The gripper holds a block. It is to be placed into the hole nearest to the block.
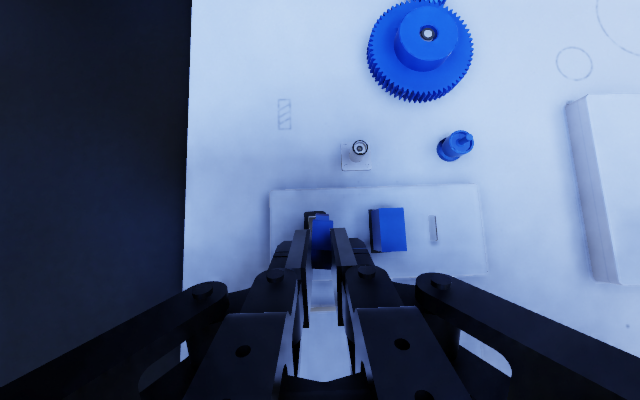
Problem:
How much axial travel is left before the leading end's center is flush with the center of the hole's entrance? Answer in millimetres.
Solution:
Unclear from nearly end-on: probably 4 to 19 mm. A side view would settle it.
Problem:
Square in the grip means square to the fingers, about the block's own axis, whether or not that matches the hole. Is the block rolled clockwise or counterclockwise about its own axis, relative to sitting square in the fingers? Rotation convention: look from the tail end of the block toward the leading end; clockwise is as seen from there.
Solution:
Clockwise
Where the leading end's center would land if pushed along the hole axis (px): (321, 230)
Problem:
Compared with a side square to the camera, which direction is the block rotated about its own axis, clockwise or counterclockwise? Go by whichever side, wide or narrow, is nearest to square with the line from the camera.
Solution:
Clockwise
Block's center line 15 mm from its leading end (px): (321, 245)
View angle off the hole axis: 1 degree
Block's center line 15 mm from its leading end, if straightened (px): (321, 229)
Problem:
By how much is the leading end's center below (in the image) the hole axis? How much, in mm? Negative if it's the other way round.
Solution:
-2.0
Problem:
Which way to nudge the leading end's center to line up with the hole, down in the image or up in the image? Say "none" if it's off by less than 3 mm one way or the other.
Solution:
none
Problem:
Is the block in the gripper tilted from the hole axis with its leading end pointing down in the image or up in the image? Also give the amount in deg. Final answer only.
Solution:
29 degrees up
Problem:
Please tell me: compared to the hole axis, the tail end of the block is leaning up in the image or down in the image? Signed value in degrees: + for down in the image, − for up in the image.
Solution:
29
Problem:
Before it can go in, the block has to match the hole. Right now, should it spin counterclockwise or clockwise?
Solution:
counterclockwise
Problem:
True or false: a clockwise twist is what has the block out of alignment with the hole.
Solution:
True
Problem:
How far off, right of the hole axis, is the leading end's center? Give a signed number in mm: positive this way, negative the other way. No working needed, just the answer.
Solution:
2.9
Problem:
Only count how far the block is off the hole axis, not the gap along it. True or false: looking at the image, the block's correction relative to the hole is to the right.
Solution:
False
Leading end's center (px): (321, 229)
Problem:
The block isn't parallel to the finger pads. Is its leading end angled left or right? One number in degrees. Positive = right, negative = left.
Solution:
1
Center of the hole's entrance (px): (315, 233)
